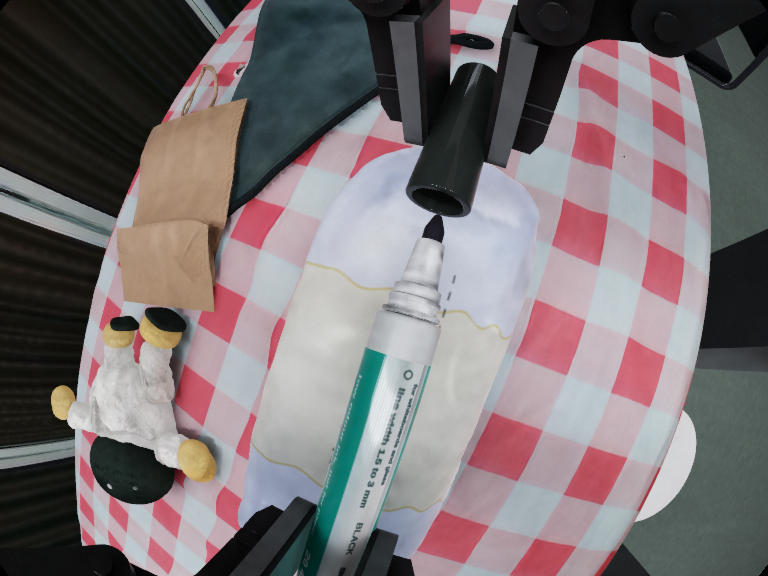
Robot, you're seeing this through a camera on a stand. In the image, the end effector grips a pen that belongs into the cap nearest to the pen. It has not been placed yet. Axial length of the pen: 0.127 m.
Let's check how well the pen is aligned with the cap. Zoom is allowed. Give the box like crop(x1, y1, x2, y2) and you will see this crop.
crop(350, 160, 520, 330)
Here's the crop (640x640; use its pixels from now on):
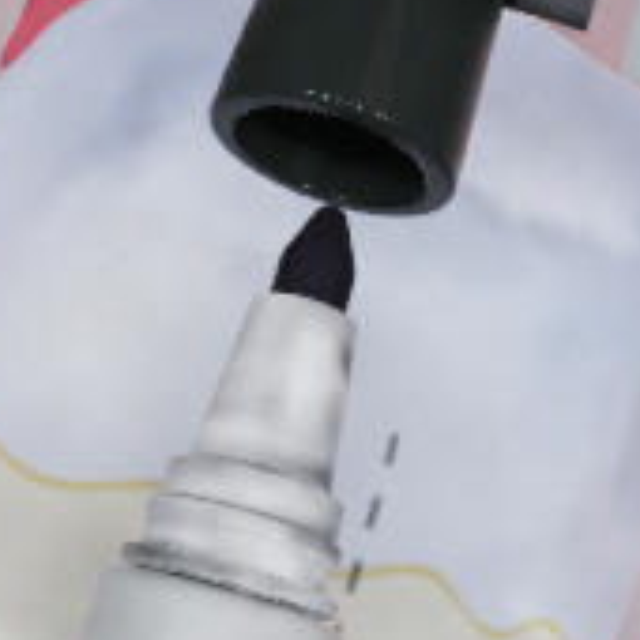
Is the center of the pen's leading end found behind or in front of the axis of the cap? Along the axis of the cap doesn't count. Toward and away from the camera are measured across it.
Behind
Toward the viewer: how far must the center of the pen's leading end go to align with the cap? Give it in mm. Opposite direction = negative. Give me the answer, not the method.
4.5
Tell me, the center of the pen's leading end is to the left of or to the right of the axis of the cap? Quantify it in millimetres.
Right, 1.3 mm
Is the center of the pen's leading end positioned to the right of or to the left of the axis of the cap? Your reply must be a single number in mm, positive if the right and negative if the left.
1.3
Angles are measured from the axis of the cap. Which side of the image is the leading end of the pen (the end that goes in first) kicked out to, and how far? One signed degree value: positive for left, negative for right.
3°
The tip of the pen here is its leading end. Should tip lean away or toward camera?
toward
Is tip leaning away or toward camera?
away
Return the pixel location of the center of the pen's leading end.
(333, 209)
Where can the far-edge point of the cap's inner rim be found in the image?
(318, 193)
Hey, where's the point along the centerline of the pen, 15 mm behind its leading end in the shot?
(274, 423)
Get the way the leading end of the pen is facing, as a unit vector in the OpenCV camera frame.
[0.29, -0.95, 0.13]
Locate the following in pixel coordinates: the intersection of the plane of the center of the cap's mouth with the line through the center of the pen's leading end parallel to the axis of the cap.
(339, 190)
